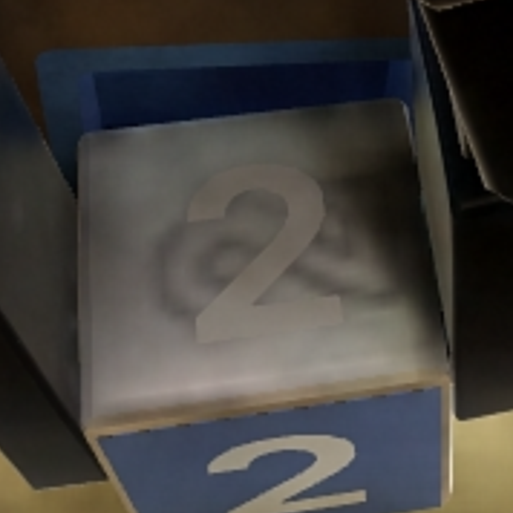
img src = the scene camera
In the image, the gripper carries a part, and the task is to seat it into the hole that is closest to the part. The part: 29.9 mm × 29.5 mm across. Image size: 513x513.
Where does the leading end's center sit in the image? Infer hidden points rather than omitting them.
(261, 197)
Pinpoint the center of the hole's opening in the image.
(260, 166)
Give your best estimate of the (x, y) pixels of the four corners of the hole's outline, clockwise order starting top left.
(73, 72), (439, 57), (404, 239), (105, 261)
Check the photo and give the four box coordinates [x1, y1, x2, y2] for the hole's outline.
[73, 57, 439, 261]
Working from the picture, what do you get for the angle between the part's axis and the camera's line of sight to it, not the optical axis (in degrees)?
56°
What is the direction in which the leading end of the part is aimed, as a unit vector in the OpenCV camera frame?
[-0.19, -0.83, 0.52]
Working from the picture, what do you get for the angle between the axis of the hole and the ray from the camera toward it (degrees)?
55°
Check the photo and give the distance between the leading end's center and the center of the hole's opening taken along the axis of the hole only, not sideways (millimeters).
2.1 mm
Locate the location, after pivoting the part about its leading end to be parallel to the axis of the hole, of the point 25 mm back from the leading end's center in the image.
(286, 427)
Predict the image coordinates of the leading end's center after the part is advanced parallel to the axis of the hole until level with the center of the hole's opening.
(259, 180)
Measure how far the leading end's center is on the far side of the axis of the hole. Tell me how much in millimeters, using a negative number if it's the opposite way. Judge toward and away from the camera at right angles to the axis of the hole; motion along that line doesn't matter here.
2.4
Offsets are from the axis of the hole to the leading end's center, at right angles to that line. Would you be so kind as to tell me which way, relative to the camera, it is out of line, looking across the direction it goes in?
Away from the camera
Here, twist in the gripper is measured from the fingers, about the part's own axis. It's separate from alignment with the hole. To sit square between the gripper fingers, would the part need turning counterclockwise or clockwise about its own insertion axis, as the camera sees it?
Counterclockwise
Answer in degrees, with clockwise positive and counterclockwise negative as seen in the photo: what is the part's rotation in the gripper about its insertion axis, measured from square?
+2°
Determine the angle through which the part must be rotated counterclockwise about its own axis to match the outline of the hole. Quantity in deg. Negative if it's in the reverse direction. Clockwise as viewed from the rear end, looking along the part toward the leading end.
-7
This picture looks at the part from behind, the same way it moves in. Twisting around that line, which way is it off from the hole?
Counterclockwise.
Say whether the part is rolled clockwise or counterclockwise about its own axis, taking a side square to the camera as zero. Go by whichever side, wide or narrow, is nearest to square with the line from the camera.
Counterclockwise
